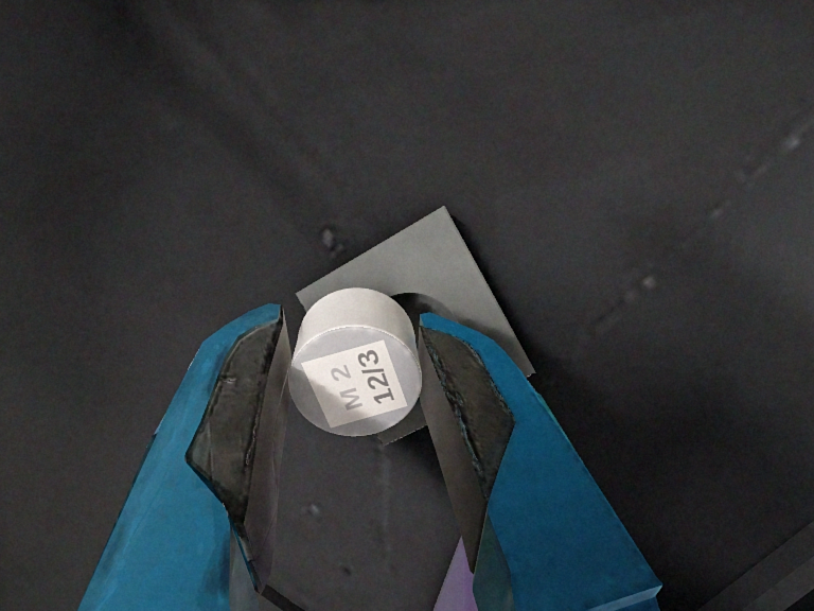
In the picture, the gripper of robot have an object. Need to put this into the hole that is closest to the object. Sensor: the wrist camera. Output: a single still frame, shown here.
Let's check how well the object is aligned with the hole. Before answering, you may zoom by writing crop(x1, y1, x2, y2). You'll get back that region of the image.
crop(230, 190, 530, 490)
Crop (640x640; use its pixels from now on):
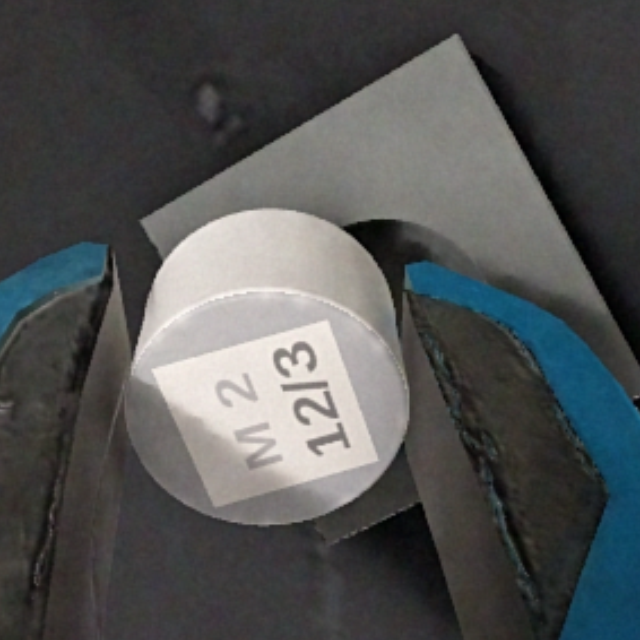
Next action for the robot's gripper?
Swing the object's rear end 14° left and 16° up in the image, pivoting on its leading end. Shift the object 1.65 cm right and 0.59 cm down in the image. Then guide it straight in.
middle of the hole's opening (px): (384, 334)
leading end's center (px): (271, 323)
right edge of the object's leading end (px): (394, 312)
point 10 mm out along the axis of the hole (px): (376, 347)
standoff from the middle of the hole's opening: 1.91 cm
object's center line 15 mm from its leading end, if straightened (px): (246, 344)
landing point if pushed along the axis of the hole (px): (298, 301)
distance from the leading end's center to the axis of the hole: 1.76 cm
